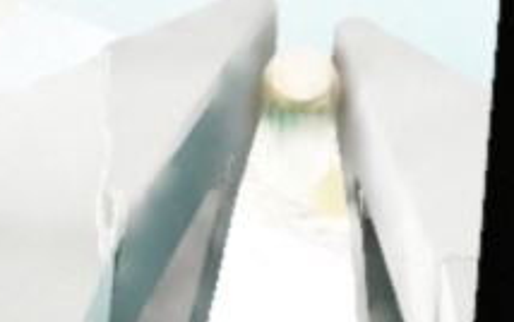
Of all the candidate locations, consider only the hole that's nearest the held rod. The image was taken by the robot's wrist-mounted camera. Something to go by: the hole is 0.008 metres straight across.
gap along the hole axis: 4 mm
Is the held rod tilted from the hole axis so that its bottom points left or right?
left
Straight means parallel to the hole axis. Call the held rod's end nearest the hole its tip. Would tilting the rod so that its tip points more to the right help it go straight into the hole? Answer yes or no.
yes
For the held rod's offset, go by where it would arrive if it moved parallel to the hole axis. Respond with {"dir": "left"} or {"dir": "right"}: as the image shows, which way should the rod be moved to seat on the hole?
{"dir": "right"}
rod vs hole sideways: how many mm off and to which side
4 mm, left
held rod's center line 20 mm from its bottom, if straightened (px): [260, 80]
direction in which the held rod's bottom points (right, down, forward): [-0.03, 0.52, 0.86]
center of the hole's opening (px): [339, 184]
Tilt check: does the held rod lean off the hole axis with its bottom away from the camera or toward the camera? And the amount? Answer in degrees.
away, 7°
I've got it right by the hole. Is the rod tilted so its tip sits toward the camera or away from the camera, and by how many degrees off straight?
Tip away from the camera, 7°
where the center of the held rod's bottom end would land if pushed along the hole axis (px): [297, 183]
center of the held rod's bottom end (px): [292, 168]
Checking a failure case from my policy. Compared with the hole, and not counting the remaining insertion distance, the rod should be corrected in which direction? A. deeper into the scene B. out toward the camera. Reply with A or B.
B
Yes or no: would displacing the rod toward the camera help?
Yes
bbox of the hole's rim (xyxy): [303, 152, 375, 218]
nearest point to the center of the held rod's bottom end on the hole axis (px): [335, 170]
